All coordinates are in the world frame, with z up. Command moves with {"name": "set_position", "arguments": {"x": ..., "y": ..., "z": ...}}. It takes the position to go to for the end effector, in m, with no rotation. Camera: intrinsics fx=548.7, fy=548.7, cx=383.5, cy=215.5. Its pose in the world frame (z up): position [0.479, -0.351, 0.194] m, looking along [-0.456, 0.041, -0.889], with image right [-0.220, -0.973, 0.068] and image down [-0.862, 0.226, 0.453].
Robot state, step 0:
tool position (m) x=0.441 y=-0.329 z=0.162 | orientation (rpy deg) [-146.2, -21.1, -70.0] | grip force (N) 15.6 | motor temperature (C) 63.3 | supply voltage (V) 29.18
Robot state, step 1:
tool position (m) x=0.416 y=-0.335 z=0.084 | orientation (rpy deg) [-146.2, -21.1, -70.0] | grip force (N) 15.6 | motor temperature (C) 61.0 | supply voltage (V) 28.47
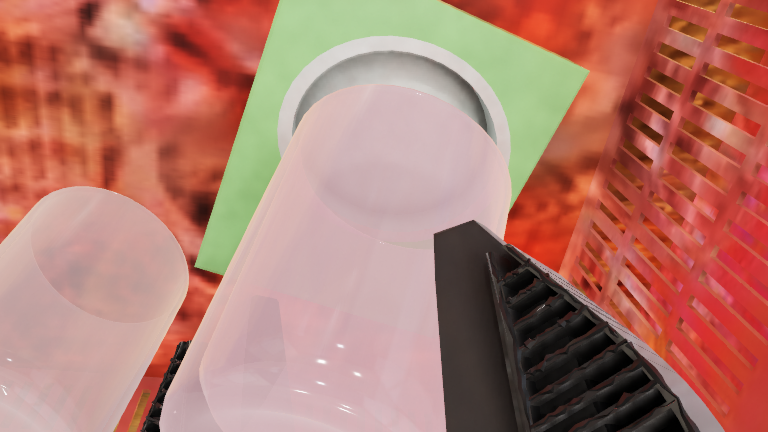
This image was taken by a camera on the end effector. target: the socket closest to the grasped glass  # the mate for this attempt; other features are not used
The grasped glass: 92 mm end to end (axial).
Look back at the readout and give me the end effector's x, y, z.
x=0.416 y=-0.335 z=0.084

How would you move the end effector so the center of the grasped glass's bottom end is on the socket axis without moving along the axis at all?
{"name": "set_position", "arguments": {"x": 0.416, "y": -0.336, "z": 0.084}}

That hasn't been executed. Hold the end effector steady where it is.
{"name": "set_position", "arguments": {"x": 0.416, "y": -0.335, "z": 0.084}}

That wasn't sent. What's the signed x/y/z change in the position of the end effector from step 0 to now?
x=-0.025 y=-0.006 z=-0.078
